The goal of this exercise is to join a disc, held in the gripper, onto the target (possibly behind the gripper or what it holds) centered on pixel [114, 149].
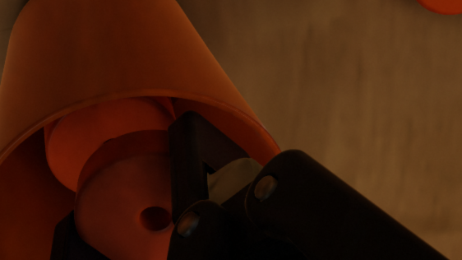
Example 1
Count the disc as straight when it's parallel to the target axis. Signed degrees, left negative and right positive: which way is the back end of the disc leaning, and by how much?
-9°
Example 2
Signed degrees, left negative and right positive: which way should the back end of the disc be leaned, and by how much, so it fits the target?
+9°
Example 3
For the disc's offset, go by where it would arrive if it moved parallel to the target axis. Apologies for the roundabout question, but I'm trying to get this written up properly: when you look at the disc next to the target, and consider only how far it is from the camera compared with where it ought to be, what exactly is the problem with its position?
It's too close to the camera
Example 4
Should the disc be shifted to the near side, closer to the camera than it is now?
No
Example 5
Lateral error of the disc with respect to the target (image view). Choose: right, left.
Right
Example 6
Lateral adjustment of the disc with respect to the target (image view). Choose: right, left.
Left
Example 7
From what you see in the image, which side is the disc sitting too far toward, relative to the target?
The right
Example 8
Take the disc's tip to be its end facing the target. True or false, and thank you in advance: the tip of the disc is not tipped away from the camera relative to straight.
False
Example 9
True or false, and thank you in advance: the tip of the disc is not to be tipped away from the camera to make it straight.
True
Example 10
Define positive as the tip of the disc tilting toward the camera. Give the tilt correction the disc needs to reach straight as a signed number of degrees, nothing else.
5
